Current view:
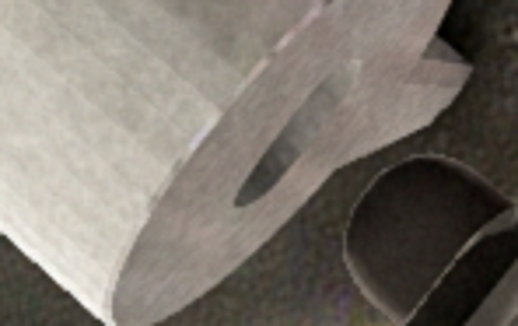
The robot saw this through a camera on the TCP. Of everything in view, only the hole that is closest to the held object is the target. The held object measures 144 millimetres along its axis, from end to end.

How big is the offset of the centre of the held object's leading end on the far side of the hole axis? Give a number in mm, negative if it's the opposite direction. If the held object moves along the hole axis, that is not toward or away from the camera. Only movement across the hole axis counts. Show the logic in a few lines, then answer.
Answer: Leading end at (370, 189), hole at (298, 133)
Gap along the axis ≈ 9.7 mm
Pushed straight in, it lands at (308, 136)
Its miss has a component of 9.1 px to the far side
Scale that way ≈ 2.0 px/mm
Offset = 9.1 / 2.0 = 4.6 mm
Answer: 4.6
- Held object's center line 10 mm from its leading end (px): (435, 245)
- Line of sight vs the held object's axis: 79°
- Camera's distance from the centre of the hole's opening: 18.2 cm
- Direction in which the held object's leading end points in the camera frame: [-0.76, -0.63, 0.14]
